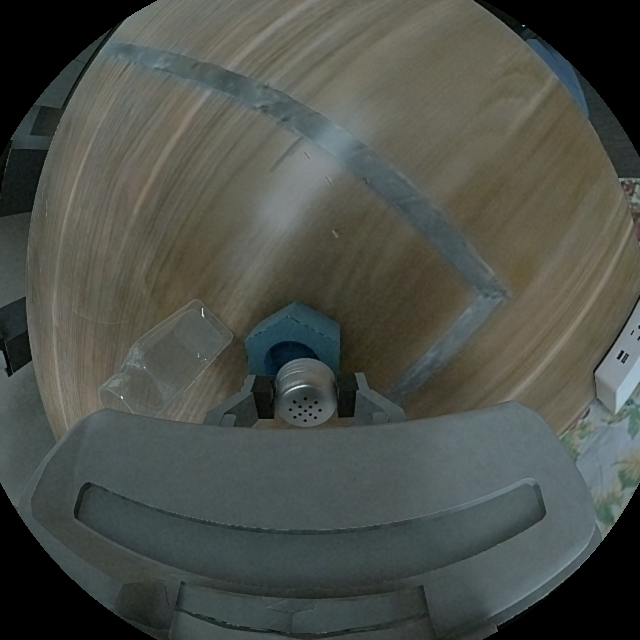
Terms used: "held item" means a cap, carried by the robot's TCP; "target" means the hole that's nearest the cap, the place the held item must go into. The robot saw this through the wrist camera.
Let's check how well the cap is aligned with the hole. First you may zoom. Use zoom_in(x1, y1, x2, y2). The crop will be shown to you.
zoom_in(200, 270, 370, 440)
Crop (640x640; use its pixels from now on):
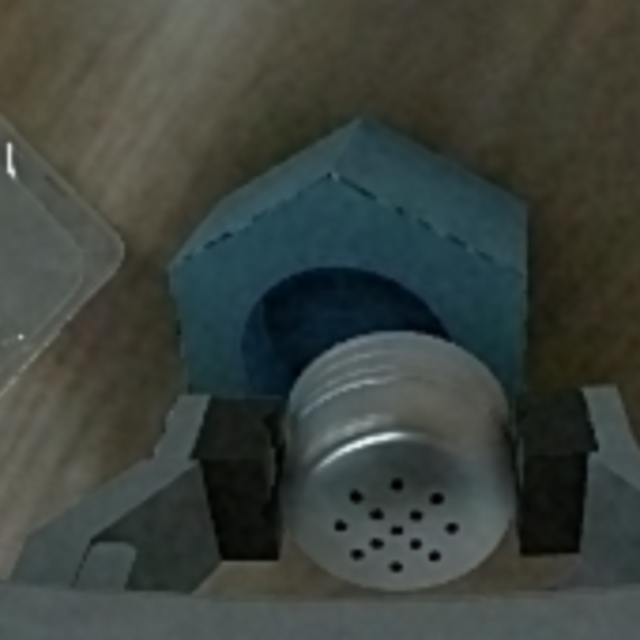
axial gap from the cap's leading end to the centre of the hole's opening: 10.1 mm
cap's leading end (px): (397, 428)
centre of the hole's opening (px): (346, 364)
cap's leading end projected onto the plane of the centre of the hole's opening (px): (406, 389)
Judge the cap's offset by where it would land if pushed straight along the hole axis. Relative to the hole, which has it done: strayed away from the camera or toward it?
away
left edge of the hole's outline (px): (242, 333)
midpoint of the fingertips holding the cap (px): (398, 427)
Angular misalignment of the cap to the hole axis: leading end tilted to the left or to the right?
left
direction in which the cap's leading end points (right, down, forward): [-0.04, -0.36, 0.93]
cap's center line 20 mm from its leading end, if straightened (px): (378, 518)
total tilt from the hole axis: 7°
